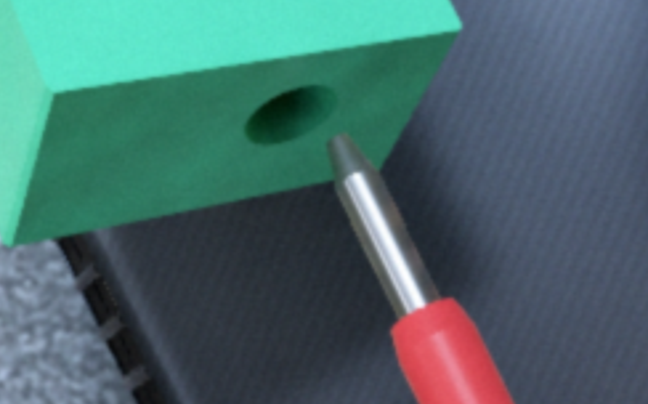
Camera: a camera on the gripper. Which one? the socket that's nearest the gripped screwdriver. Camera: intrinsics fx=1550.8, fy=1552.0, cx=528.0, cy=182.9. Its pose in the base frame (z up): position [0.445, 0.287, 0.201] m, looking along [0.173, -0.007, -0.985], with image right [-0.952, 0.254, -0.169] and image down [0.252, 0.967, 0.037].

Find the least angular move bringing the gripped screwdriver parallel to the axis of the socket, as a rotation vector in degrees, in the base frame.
[5, 1, 1]
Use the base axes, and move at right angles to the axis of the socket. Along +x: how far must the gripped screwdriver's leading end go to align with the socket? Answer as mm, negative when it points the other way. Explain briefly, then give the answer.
Move right ≈ -2.5 mm, along [-0.94, -0.19, -0.27]
Move to the far side ≈ 1.7 mm, along [0.19, 0.38, -0.91]
x: -2.5 × -0.94 + 1.7 × 0.19 = 2.7 mm
Answer: 2.7
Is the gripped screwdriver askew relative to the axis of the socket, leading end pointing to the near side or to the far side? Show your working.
If it were straight, the gripped screwdriver would be seen about 64° from end-on
It's seen about 69° from end-on
Its back end leans 69 - 64 = 5° to the far side, so its leading end points to the near side
Answer: Near side
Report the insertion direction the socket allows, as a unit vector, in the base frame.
[0.28, -0.91, -0.32]
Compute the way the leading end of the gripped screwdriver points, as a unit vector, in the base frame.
[0.26, -0.94, -0.23]
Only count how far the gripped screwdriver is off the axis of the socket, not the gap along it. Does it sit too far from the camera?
No.
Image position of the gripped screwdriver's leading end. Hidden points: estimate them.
(336,139)
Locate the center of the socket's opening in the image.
(291,115)
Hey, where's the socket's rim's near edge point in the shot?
(280,94)
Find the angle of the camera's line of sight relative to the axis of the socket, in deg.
62°
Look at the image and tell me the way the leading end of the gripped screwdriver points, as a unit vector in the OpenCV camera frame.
[-0.45, -0.85, 0.28]
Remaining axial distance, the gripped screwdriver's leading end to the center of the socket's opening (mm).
4.6 mm
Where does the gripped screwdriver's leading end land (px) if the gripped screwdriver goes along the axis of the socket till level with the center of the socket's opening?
(314,94)
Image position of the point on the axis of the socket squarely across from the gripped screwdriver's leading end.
(313,160)
